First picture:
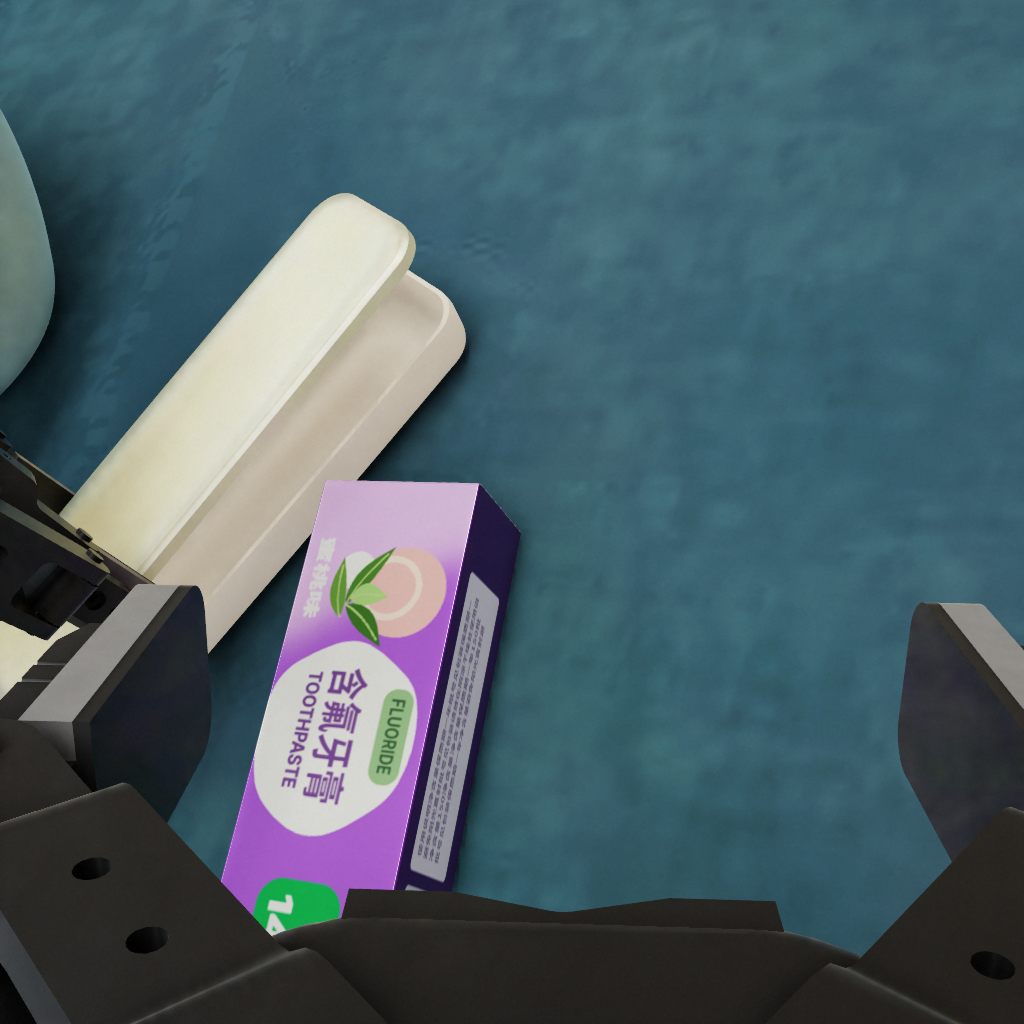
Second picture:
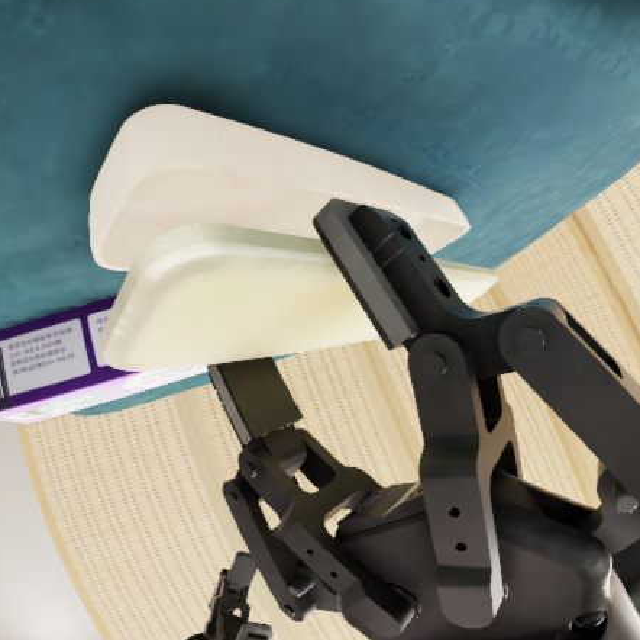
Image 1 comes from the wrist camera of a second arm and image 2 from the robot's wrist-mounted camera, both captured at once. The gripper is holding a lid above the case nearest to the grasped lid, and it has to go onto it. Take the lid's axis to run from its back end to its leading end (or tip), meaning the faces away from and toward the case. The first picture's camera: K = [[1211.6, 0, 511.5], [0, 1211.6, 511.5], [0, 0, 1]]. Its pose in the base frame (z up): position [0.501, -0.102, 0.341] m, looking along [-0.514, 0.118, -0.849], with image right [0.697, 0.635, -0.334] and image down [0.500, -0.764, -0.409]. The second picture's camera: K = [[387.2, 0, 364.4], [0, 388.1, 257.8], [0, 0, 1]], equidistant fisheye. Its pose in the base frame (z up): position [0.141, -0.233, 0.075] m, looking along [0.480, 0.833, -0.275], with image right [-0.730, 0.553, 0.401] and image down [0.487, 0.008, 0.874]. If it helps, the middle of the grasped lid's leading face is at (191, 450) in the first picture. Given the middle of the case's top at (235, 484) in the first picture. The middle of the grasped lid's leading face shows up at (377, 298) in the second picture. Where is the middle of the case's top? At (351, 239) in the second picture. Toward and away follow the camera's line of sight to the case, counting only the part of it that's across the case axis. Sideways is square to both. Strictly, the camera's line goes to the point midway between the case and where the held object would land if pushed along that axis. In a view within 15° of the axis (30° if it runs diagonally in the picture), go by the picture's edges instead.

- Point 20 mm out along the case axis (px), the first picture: (203, 458)
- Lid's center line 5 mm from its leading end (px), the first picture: (181, 443)
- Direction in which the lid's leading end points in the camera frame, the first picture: [0.47, 0.43, 0.77]
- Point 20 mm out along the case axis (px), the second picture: (371, 283)
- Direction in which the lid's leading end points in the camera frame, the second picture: [-0.47, -0.79, 0.39]
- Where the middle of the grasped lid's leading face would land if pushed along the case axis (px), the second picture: (351, 239)
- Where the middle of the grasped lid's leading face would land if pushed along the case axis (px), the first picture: (234, 485)

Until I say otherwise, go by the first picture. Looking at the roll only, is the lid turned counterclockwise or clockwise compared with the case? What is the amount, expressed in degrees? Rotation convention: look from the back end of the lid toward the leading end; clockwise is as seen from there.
2° clockwise

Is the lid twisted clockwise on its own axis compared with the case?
Yes

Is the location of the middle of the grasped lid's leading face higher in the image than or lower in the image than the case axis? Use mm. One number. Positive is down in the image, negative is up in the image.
0.2

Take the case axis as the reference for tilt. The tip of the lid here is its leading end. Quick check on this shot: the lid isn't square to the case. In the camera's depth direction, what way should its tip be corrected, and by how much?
Away from the camera, 8°

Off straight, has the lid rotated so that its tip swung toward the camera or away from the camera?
Toward the camera
